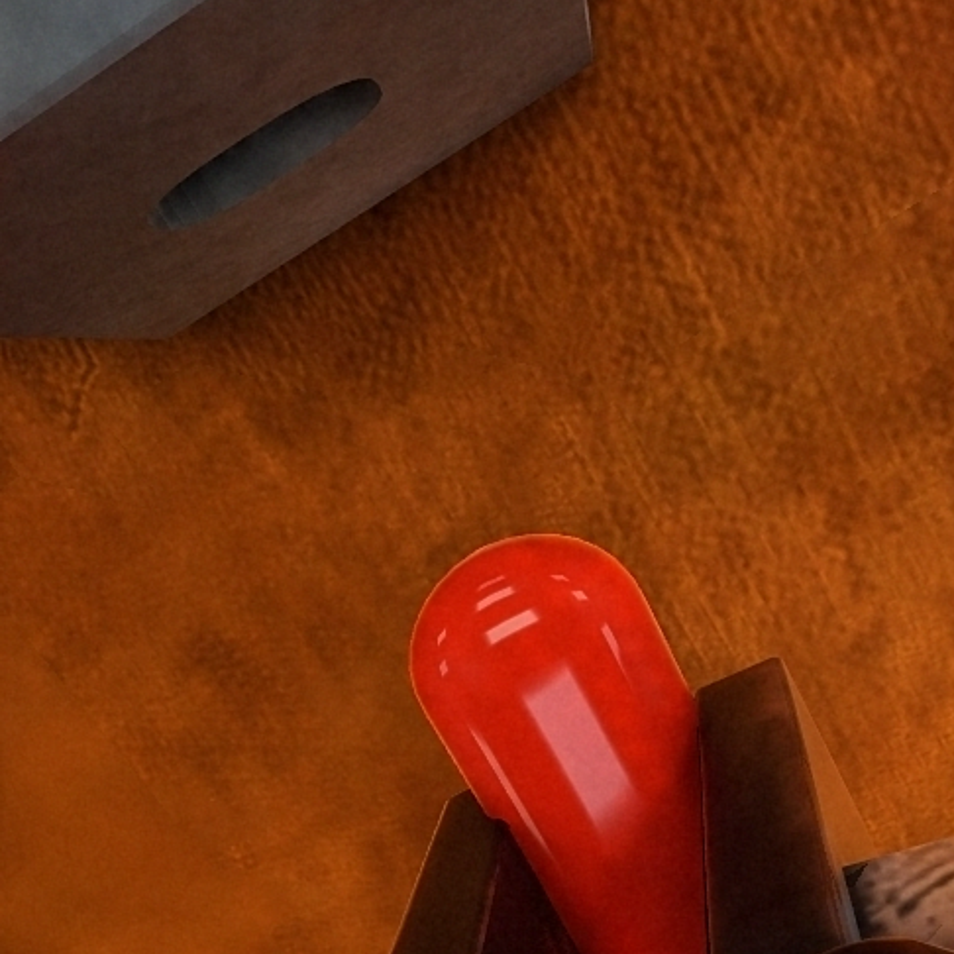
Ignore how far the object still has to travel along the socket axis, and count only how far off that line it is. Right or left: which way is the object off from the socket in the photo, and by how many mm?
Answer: Left, 2.1 mm
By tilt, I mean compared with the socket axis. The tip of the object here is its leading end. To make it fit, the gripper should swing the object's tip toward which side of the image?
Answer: Left
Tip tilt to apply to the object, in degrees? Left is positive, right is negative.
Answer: +4°
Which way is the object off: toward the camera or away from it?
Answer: Toward the camera, 5.7 mm.
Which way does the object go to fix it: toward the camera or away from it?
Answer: Away from the camera, 5.7 mm.
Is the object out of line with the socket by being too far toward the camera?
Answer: Yes
